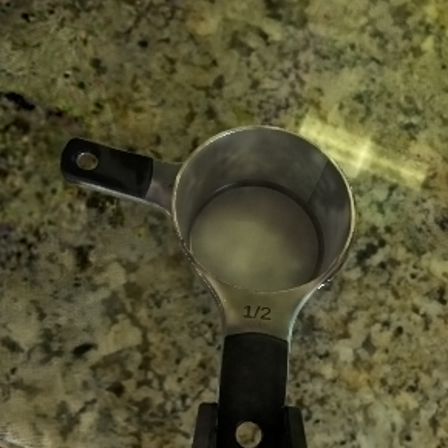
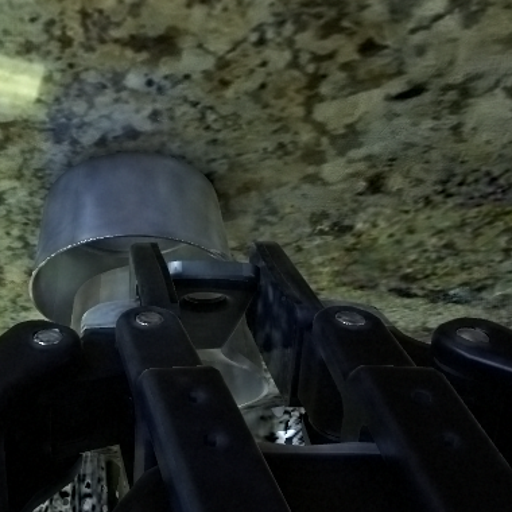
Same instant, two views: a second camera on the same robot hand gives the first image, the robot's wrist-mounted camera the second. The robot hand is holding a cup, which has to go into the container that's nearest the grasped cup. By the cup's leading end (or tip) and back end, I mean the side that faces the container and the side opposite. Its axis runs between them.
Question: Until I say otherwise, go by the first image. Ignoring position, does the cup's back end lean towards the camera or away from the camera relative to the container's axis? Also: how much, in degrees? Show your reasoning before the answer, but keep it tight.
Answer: Leading end at (255, 245)
30 mm back along its center line: (263, 212)
If it were straight, that would be at (262, 220)
The difference has a component of 7.7 px away from the camera
At about 2.42 px/mm, that's 7.7 / 2.42 = 3.2 mm
Its back end leans asin(3.2 / 30) = 6° that way, so its leading end points towards the camera
So: Away, 6°
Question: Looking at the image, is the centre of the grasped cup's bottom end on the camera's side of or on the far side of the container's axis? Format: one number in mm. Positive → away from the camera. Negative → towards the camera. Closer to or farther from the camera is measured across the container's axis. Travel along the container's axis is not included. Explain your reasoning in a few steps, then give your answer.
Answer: The first image: leading end at (255, 245), container at (273, 213)
The second image: leading end at (159, 298), container at (132, 294)
Let g be the gap along the axis, d the offset away from the first image's camera, and s the offset to the right in the first image
s ≈ -3.5 mm
In the first image it looks -15.6 mm out along the axis: 0.4 g + 0.92 d + 0.02 s = -15.6
In the second image it looks 1.5 mm out along the axis: 0.87 g + 0.48 d - 0.15 s = 1.5
Solving: g = 13.7 mm, d = -22.8 mm
So: -22.8
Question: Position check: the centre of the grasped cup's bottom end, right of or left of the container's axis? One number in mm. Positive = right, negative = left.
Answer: -3.5
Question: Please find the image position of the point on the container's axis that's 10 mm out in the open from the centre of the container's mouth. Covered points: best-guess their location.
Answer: (275, 205)
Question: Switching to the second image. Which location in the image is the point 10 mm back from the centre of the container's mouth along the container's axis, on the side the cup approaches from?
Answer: (133, 316)
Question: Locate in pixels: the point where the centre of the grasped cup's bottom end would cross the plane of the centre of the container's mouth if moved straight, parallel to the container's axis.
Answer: (158, 267)
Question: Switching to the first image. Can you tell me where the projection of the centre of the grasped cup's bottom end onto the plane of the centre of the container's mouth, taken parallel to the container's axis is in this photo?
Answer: (253, 254)
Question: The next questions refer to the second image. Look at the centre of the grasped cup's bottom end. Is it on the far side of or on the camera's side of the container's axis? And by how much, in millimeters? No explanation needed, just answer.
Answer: Camera's side, 20.5 mm
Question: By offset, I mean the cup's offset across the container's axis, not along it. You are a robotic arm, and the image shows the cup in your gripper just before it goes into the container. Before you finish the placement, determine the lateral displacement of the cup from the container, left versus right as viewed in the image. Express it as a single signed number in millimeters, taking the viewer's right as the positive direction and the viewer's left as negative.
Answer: +10.6 mm
